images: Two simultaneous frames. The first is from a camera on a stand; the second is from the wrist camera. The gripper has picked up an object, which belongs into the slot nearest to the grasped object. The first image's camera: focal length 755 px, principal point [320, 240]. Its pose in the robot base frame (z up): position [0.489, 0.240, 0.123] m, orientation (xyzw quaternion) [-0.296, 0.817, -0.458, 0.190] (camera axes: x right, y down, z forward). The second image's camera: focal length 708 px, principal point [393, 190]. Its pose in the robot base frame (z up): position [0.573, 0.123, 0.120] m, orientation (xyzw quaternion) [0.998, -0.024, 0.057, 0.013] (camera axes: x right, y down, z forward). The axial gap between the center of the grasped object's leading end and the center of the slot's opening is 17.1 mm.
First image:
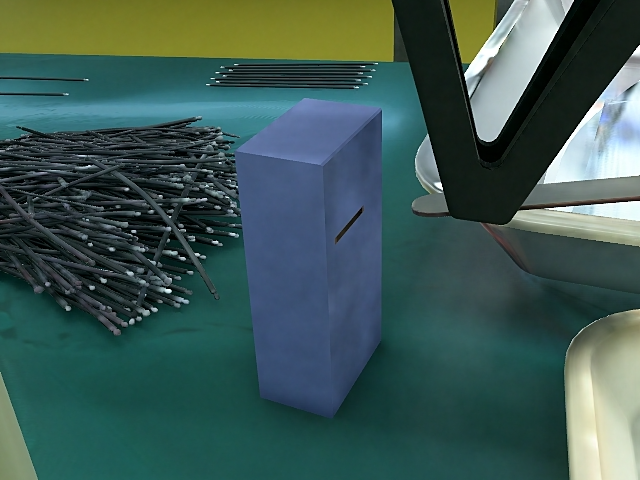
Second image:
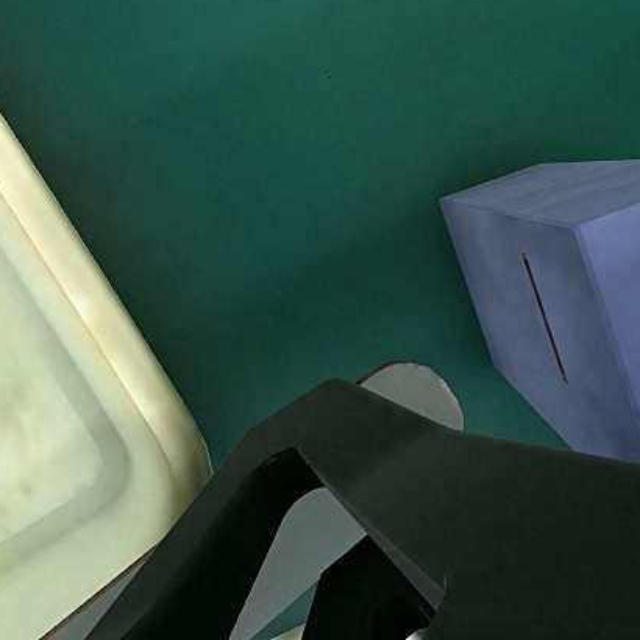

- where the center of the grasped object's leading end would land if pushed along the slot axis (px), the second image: [567, 342]
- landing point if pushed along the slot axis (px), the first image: [351, 196]
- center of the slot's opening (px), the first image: [349, 224]
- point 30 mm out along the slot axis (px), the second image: [347, 391]
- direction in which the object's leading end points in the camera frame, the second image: [0.78, -0.59, 0.21]
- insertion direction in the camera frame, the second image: [0.94, -0.33, 0.10]
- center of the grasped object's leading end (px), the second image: [448, 387]
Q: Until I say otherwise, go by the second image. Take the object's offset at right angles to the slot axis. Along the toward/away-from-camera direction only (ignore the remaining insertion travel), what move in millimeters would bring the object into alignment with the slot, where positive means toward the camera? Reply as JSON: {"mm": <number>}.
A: {"mm": -6.9}
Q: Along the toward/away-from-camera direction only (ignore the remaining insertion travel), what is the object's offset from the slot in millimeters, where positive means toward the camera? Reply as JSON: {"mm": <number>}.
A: {"mm": 6.9}
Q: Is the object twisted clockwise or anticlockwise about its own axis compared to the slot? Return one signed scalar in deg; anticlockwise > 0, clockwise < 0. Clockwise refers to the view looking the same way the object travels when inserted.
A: -9
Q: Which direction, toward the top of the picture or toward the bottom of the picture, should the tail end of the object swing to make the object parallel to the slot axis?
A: up
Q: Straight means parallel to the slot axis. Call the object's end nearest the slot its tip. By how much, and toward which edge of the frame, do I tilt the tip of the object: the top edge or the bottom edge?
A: 18° toward the bottom edge
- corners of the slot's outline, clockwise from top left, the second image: [523, 258], [527, 259], [566, 378], [561, 374]
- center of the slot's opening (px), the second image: [544, 317]
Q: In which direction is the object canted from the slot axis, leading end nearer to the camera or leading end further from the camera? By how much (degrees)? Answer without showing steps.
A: 2 degrees further
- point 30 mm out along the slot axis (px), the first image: [456, 244]
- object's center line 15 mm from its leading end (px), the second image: [357, 464]
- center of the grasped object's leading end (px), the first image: [411, 206]
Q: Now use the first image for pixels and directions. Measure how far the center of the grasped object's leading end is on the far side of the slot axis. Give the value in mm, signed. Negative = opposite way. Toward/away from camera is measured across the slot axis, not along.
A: -2.4
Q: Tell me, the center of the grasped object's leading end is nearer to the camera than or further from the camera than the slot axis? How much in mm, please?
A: 2.4 mm nearer
